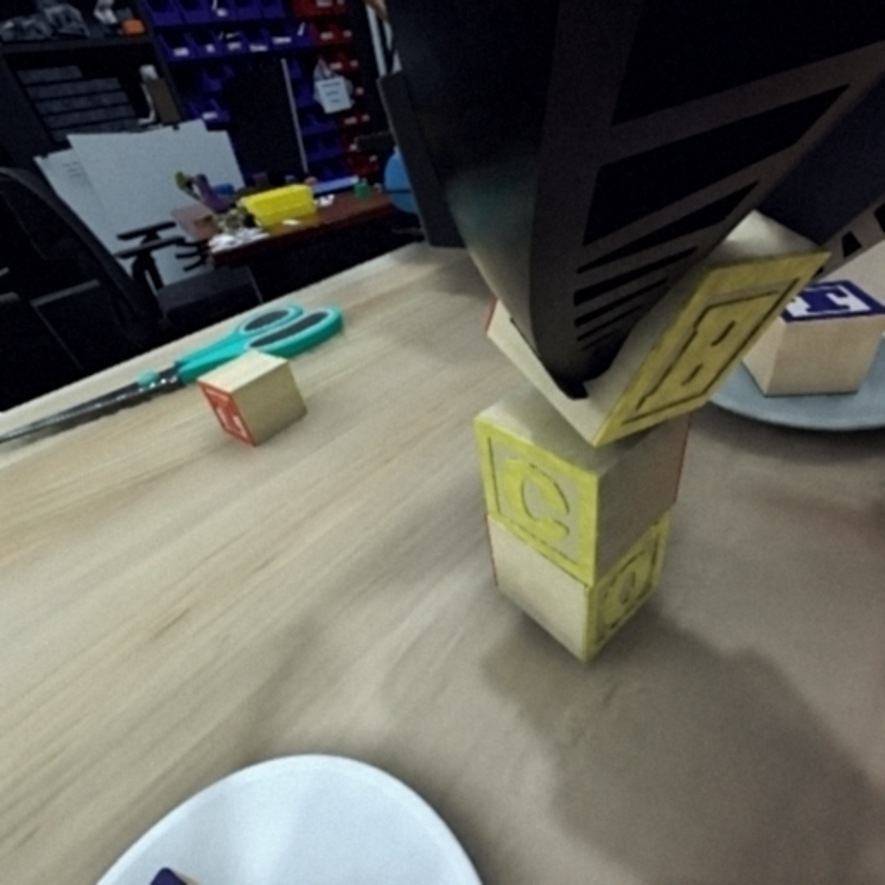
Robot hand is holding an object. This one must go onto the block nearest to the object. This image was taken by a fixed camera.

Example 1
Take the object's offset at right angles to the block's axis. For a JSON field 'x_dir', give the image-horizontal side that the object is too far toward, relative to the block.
right

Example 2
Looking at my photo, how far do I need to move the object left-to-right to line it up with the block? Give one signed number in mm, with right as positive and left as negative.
-2 mm

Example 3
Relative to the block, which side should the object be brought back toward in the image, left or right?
Left

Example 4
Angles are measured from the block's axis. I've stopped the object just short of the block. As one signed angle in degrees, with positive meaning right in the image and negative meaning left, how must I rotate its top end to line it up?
-23°

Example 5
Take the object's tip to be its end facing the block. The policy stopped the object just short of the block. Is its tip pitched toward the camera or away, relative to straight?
Its tip is pitched away from the camera.

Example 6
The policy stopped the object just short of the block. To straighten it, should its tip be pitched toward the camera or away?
Its tip should be pitched toward the camera.

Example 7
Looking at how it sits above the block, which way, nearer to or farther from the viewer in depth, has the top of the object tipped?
Toward the viewer

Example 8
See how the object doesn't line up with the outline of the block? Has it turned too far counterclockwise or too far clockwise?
clockwise

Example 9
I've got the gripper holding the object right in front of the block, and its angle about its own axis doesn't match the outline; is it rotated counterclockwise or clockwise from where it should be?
It's rotated 9° clockwise from where it should be.

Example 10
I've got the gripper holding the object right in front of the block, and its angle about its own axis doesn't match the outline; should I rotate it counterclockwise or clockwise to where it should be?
Rotate it 9° counterclockwise.
